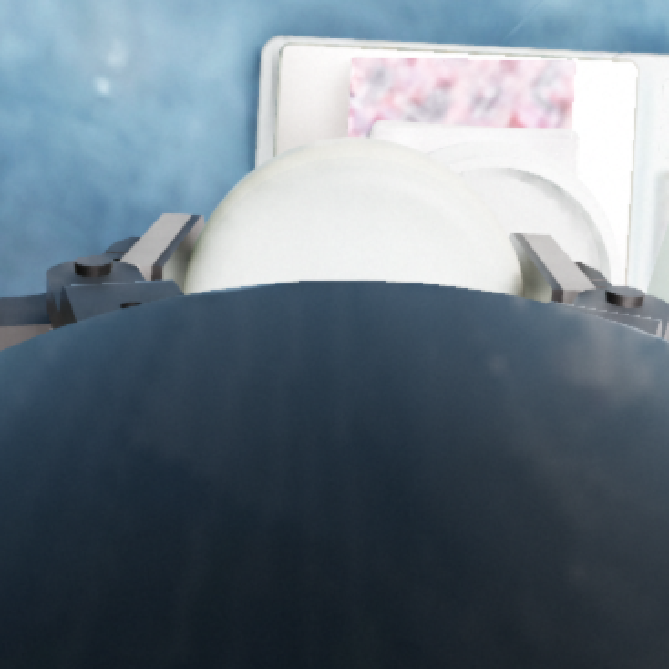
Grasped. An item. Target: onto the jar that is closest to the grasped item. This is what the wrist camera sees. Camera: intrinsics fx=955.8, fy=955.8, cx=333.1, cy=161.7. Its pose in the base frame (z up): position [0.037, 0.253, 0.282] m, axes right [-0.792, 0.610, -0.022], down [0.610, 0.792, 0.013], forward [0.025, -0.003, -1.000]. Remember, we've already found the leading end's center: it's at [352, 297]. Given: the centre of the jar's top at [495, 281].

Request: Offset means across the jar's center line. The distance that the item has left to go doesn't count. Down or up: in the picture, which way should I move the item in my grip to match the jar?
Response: up

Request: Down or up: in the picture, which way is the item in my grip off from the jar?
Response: down

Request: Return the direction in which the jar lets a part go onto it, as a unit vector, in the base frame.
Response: [0.00, 0.00, -1.00]

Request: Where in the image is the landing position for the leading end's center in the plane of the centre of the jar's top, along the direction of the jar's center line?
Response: [352, 292]

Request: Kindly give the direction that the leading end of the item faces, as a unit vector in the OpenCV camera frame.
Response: [0.02, -0.16, 0.99]

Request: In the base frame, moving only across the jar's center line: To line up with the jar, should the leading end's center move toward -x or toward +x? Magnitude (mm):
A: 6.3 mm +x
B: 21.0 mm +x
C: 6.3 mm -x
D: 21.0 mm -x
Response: D

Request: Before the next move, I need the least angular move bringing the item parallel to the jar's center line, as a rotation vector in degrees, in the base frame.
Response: [7, -5, 0]

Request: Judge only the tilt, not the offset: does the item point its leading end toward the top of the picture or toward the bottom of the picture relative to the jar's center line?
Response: up

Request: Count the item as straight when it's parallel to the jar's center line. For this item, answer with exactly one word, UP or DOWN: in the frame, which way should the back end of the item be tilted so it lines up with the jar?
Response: UP

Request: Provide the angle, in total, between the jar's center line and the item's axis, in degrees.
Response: 8.3
